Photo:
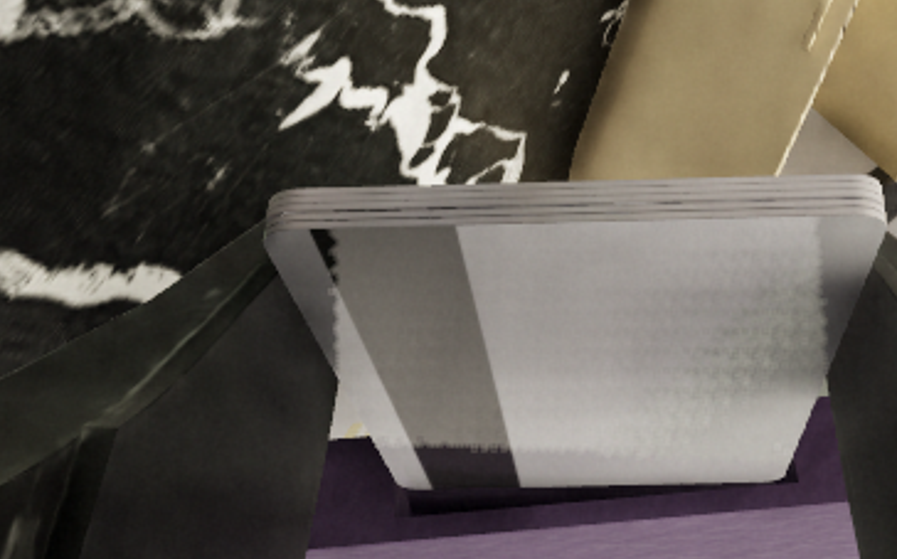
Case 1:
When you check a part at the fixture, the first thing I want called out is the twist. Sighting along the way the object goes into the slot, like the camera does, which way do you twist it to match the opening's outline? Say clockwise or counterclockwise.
counterclockwise
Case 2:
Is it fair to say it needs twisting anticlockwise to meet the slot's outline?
Yes
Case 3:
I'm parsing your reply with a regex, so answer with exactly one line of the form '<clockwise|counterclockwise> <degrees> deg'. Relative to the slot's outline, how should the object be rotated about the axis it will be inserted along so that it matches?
counterclockwise 4 deg
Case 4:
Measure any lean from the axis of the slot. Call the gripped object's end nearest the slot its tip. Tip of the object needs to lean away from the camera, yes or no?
No
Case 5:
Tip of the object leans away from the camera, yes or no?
Yes
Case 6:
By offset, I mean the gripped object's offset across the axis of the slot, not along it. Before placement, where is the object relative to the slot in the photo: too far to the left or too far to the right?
It's too far to the left.
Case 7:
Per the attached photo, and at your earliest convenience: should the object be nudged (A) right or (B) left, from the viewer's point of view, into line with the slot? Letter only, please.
A
